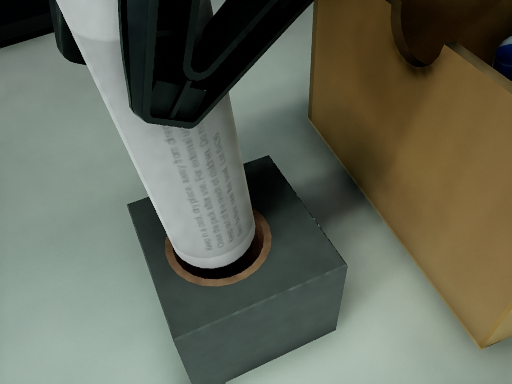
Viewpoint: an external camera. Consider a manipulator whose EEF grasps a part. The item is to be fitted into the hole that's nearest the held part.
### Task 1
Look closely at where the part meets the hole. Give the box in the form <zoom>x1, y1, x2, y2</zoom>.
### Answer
<zoom>90, 90, 380, 380</zoom>
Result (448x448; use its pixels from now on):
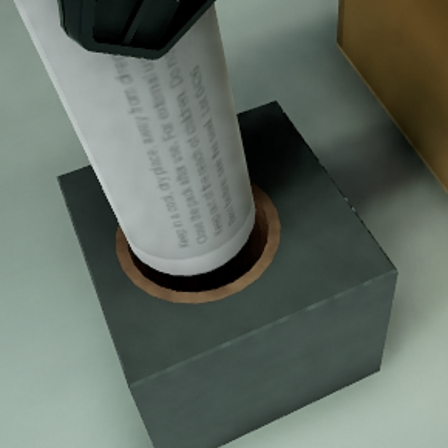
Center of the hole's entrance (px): (198, 231)
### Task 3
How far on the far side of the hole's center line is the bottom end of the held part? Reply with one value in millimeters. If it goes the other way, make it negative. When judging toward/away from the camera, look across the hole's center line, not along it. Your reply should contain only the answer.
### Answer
1.4
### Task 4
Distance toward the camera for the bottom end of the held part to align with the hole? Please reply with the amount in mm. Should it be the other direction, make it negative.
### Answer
1.4
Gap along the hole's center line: 1.2 mm
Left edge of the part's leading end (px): (130, 238)
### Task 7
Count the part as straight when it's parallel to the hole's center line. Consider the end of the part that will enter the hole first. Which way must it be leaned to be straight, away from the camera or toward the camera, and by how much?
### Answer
Toward the camera, 2°
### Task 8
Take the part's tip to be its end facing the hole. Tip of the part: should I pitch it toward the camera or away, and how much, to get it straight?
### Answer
Toward, 2°
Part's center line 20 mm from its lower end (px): (173, 164)
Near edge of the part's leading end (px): (202, 276)
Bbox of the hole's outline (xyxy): [127, 177, 269, 292]
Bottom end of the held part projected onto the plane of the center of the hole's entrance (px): (193, 226)
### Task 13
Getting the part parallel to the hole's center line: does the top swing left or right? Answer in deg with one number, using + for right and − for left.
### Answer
4
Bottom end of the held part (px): (192, 223)
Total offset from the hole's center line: 1.6 mm
